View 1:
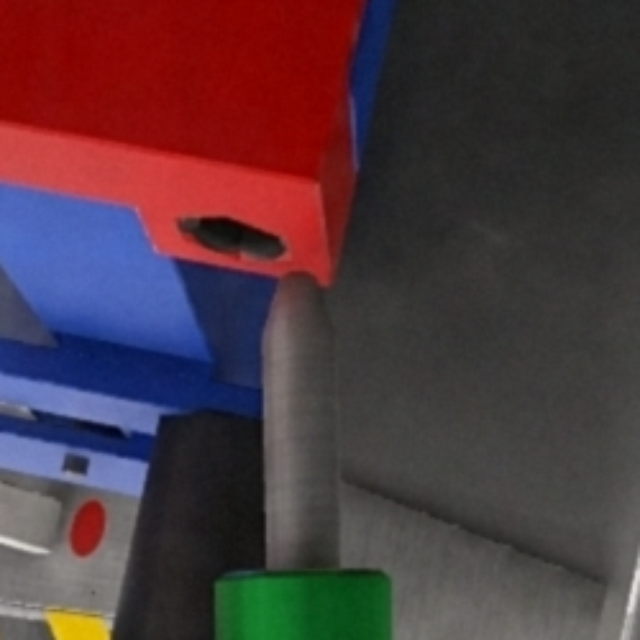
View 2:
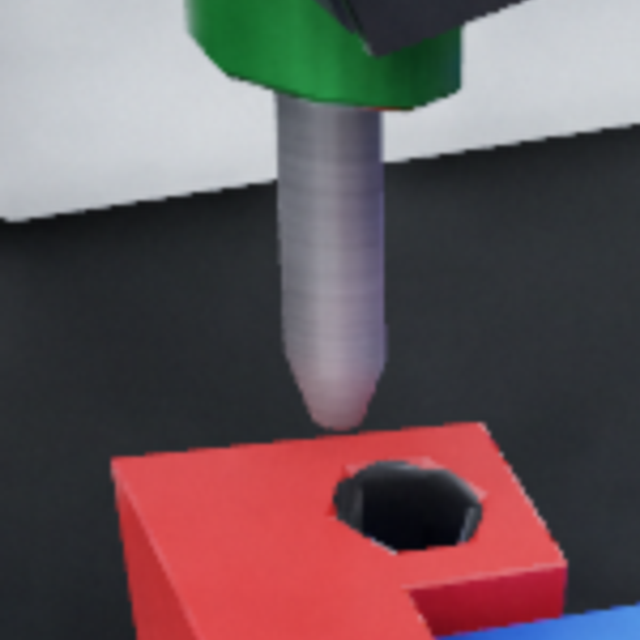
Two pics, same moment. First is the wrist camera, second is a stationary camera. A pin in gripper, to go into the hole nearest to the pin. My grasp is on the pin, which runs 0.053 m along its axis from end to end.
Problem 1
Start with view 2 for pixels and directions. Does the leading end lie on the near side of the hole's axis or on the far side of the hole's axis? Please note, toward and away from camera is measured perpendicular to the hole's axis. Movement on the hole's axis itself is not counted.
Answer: Far side
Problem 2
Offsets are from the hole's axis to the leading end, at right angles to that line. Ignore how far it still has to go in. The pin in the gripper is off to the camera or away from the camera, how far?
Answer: Away from the camera, 5.1 mm.
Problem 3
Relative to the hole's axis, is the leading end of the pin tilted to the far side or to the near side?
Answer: Near side
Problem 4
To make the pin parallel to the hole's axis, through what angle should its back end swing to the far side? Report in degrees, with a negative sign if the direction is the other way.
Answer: -13.9
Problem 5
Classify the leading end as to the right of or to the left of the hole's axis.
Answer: Left
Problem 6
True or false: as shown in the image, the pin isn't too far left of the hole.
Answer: False
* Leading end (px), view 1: (298, 274)
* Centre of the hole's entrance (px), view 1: (233, 239)
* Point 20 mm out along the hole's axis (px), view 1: (180, 475)
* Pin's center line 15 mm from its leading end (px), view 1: (302, 461)
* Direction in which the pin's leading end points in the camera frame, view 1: [-0.02, -1.00, -0.03]
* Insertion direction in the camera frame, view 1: [0.21, -0.98, 0.03]
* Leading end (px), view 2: (336, 422)
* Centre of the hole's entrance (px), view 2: (410, 504)
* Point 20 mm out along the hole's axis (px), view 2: (412, 266)
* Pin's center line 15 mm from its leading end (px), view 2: (331, 213)
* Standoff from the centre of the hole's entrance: 2.6 mm
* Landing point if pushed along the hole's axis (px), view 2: (337, 451)
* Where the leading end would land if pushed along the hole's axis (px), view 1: (305, 242)
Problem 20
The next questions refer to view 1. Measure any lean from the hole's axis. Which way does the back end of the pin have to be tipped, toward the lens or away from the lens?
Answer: Toward the lens
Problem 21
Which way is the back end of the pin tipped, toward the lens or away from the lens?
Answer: Away from the lens
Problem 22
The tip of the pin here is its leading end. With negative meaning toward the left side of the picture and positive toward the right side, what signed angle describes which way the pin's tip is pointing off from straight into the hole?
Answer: -13.7°
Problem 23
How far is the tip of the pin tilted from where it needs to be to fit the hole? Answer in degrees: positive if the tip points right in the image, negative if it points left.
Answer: -13.7°
